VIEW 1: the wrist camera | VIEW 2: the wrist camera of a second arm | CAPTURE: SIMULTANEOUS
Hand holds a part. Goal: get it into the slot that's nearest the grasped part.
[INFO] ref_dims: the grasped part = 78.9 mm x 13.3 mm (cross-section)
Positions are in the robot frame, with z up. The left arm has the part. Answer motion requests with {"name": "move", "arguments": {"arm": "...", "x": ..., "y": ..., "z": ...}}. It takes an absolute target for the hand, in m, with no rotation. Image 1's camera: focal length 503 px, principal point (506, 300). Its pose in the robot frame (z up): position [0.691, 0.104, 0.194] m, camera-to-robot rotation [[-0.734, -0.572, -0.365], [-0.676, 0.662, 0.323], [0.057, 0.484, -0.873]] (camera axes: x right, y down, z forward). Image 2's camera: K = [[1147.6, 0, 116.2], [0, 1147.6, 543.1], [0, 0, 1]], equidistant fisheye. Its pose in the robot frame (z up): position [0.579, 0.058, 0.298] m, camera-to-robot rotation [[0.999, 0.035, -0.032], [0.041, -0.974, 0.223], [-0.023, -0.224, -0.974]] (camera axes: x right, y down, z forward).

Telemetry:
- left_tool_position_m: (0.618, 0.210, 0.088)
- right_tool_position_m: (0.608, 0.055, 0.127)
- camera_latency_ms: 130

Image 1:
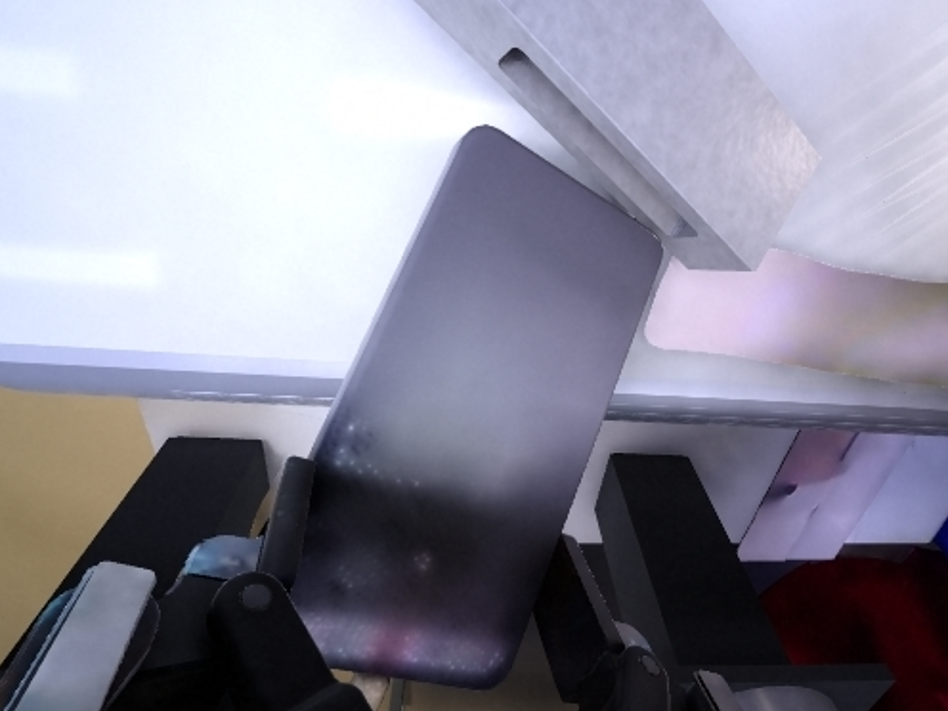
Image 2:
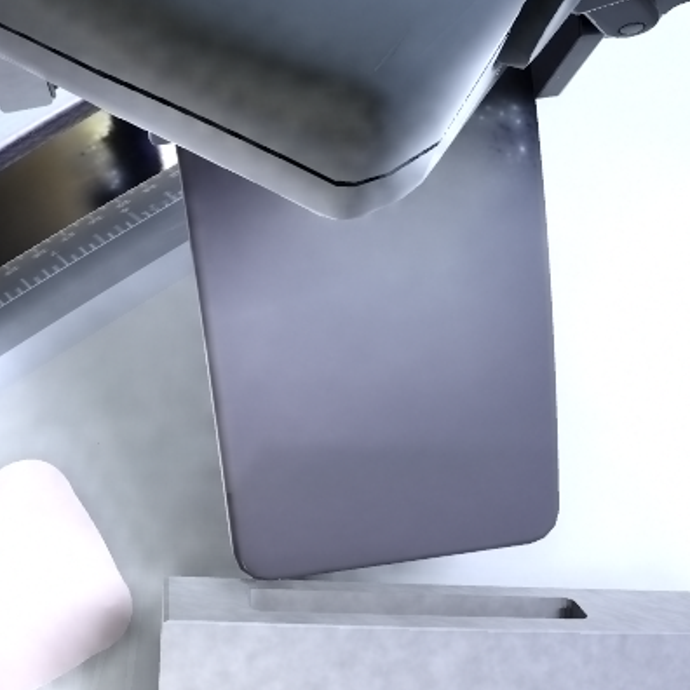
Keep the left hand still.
{"name": "move", "arguments": {"arm": "left", "x": 0.618, "y": 0.210, "z": 0.088}}
